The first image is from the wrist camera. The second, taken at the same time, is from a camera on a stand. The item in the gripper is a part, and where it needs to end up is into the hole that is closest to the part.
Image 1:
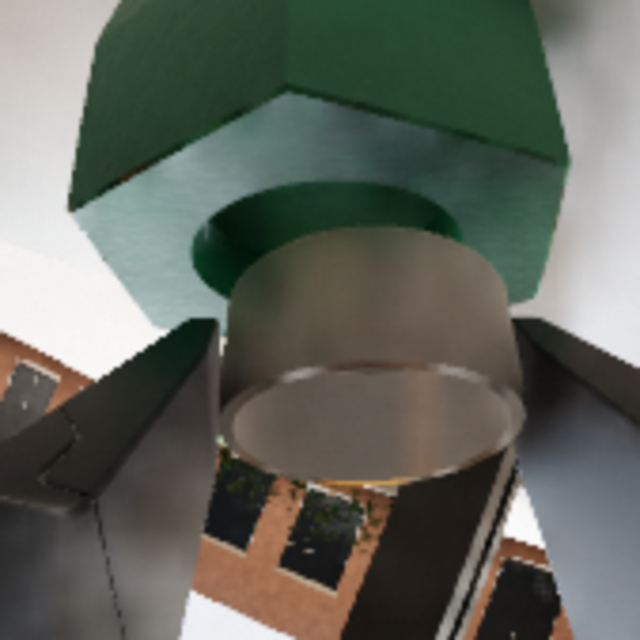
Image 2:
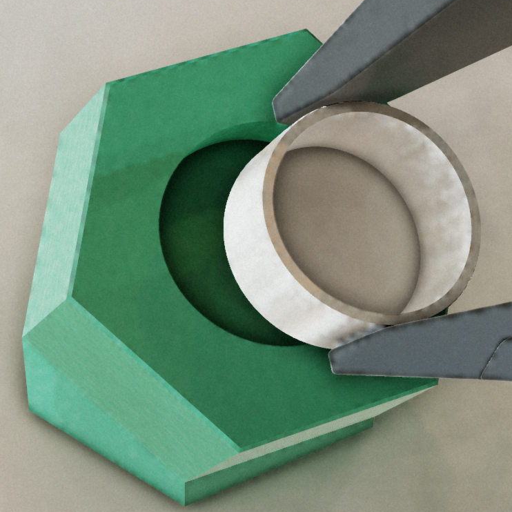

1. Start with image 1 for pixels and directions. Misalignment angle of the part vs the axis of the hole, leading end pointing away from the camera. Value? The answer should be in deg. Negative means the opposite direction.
6

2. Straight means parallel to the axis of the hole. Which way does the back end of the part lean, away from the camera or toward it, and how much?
Toward the camera, 6 degrees.

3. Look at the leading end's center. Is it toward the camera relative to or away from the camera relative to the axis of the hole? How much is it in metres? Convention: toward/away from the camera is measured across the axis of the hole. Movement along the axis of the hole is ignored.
toward, 0.0043 m

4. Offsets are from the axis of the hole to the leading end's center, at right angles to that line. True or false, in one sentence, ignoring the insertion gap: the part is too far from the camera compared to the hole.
False, it is not too far from the camera.

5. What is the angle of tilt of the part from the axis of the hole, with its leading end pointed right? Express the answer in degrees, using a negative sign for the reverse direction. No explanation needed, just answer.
1
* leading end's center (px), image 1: [368, 303]
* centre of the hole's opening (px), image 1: [328, 260]
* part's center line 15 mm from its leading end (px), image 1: [371, 402]
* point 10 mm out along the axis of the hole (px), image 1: [330, 321]
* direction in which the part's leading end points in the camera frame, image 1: [0.00, -0.84, 0.54]
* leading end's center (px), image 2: [323, 246]
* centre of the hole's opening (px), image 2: [274, 234]
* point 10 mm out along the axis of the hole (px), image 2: [293, 220]
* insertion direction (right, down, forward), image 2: [-0.37, 0.25, 0.89]
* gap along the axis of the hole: 0.0094 m
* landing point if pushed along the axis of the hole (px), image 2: [305, 258]
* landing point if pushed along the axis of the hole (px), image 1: [364, 243]

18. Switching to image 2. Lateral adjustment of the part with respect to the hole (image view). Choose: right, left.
Left
